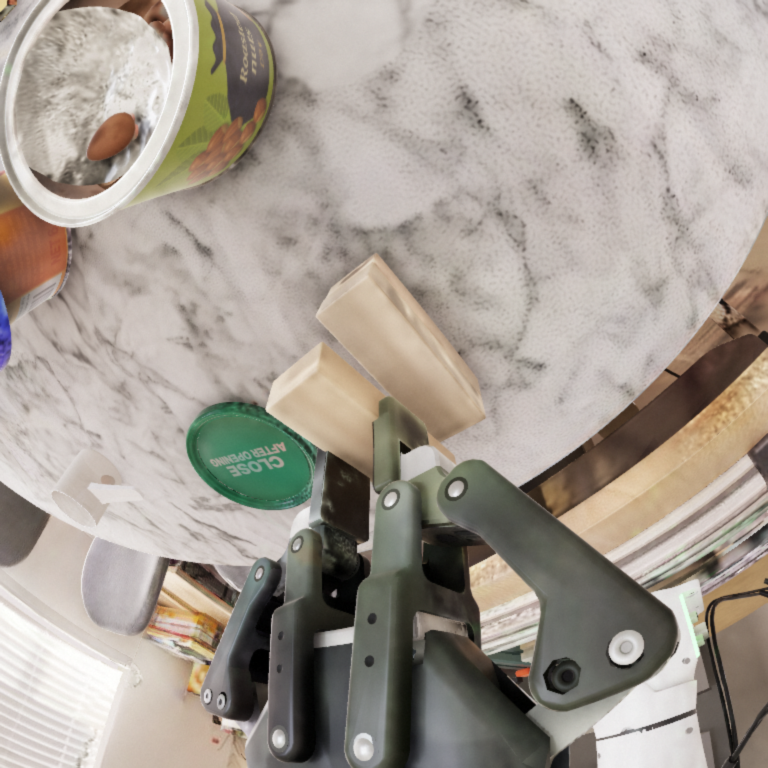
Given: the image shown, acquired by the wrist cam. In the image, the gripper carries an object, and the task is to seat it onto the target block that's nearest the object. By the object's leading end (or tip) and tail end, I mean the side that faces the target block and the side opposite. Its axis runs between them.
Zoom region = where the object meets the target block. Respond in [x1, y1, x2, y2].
[100, 100, 520, 520]
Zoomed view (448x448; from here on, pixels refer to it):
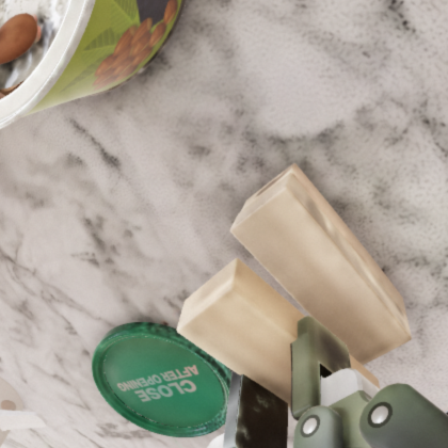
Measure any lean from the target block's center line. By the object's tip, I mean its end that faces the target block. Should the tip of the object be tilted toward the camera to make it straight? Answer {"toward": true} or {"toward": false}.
{"toward": false}
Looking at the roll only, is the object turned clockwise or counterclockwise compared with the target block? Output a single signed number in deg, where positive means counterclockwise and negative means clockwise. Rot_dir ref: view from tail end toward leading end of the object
1
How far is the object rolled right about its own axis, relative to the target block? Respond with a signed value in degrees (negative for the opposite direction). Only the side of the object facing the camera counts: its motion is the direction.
-1
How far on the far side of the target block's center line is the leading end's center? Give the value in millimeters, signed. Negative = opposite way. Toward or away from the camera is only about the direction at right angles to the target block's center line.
16
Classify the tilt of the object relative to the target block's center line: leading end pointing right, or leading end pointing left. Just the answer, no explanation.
Left
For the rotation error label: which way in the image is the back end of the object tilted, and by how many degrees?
Right, 6°
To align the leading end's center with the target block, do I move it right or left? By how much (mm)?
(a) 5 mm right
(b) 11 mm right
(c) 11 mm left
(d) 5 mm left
b
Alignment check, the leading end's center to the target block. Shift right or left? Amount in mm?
Right, 11 mm
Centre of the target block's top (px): [328, 289]
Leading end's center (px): [290, 344]
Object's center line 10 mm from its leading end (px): [291, 365]
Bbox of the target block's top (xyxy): [226, 184, 414, 368]
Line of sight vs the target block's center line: 33°
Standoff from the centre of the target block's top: 12 mm
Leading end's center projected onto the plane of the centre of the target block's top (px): [293, 323]
